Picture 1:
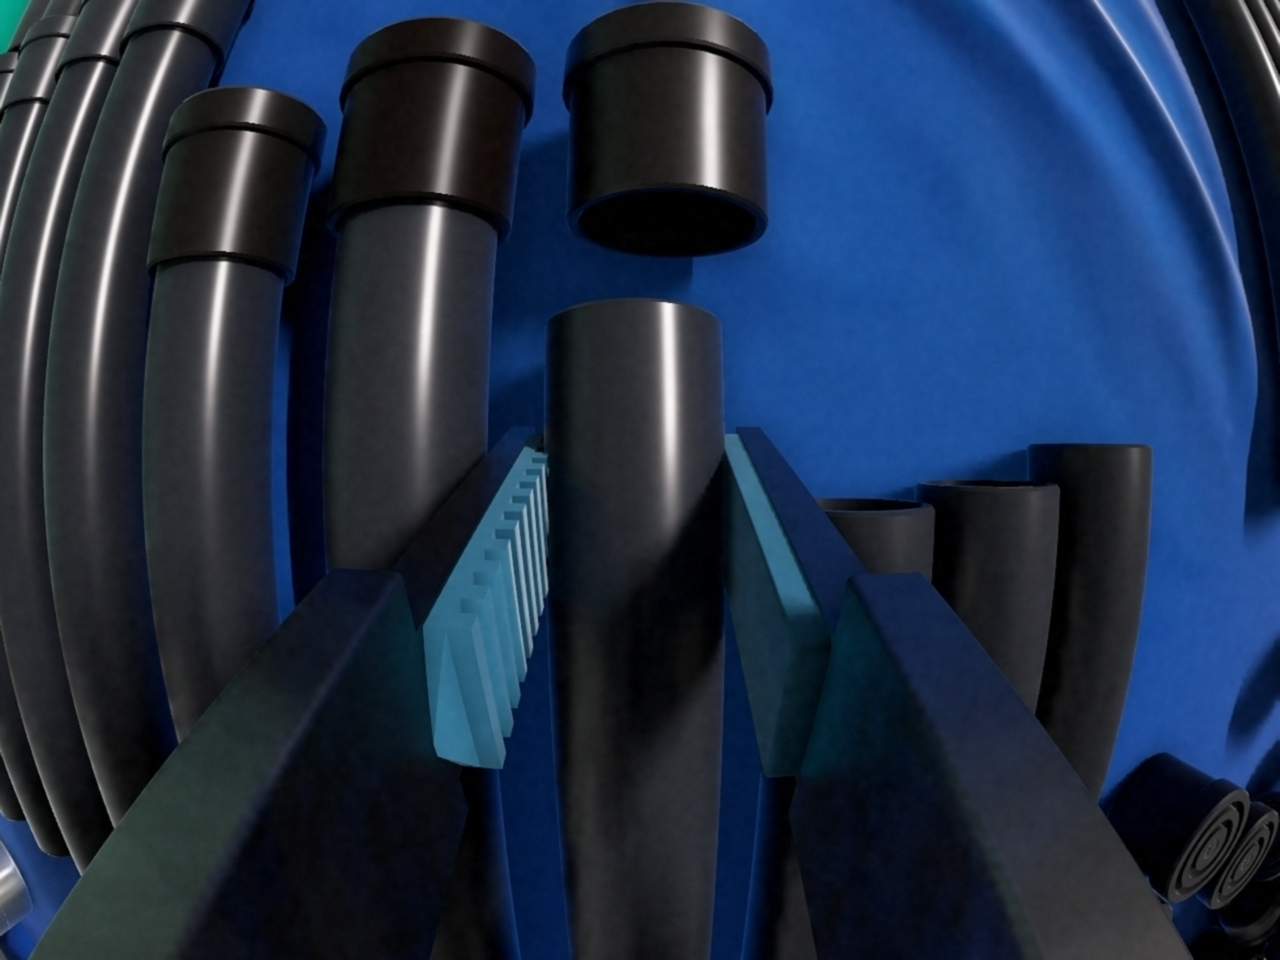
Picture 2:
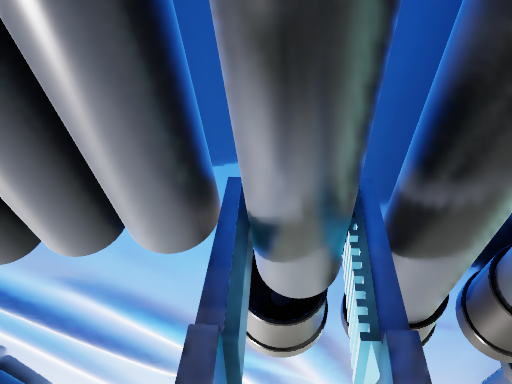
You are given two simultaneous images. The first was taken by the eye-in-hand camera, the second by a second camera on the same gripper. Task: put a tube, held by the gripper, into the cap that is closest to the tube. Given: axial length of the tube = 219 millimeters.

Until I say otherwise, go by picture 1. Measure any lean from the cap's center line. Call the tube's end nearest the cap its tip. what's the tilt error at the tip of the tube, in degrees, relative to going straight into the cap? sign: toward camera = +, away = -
-4°
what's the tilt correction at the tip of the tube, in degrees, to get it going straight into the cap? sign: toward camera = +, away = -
+4°
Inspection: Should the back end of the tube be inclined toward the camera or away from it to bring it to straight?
The back end should be inclined 4° away from the camera.
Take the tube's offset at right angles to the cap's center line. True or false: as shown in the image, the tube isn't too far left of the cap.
False
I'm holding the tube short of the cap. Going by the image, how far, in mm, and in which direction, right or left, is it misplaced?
4.6 mm, left
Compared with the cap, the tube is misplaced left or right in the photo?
Left
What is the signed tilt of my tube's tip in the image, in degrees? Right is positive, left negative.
-2°
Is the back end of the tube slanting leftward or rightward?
It slants rightward.
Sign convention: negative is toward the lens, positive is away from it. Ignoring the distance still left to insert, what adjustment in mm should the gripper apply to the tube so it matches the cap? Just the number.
-1.7
